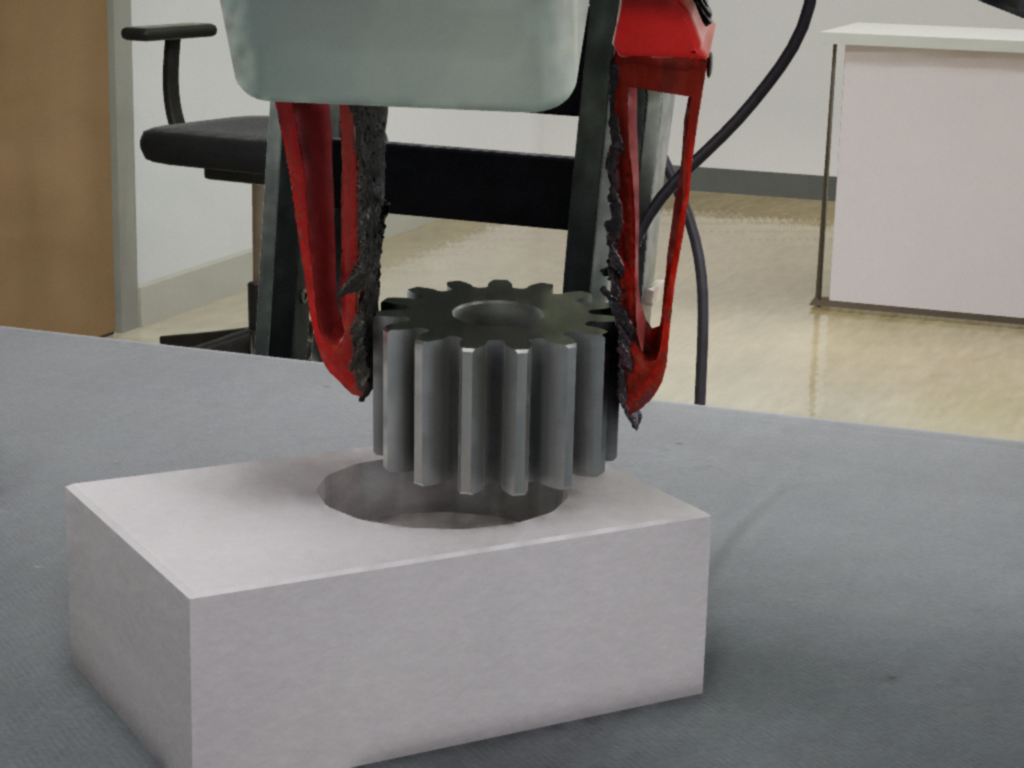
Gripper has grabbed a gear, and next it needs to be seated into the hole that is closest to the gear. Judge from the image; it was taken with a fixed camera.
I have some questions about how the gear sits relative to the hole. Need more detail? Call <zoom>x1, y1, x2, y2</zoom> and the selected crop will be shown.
<zoom>170, 120, 710, 660</zoom>
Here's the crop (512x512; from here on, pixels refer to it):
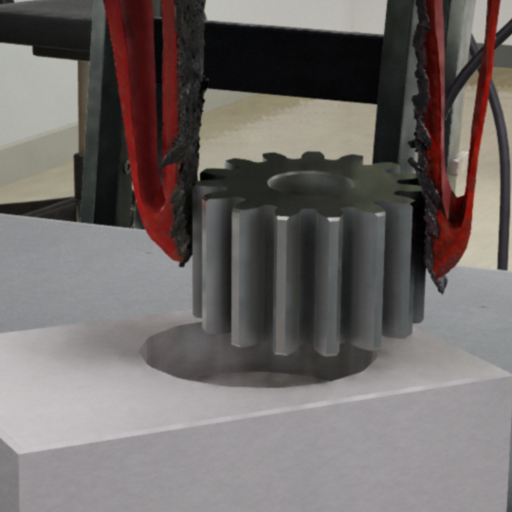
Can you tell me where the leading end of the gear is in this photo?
[308, 313]
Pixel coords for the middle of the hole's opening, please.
[258, 350]
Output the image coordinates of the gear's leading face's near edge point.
[309, 357]
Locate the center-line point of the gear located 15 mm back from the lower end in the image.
[309, 236]
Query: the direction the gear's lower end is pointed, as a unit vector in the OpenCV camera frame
[-0.02, 0.95, 0.32]
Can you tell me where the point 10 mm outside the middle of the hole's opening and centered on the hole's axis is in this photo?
[259, 298]
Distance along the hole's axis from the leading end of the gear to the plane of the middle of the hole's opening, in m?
0.0077 m
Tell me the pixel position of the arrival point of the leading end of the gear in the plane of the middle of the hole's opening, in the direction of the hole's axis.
[307, 353]
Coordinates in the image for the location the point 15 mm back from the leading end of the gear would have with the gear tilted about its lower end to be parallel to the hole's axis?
[310, 234]
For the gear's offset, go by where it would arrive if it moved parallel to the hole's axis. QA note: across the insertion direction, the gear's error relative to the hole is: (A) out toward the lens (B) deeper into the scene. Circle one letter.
A
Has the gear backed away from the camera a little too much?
No
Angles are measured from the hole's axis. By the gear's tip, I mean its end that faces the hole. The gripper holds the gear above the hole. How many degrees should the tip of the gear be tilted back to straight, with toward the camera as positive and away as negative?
+5°
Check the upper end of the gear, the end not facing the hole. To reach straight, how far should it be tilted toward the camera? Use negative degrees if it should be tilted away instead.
-5°
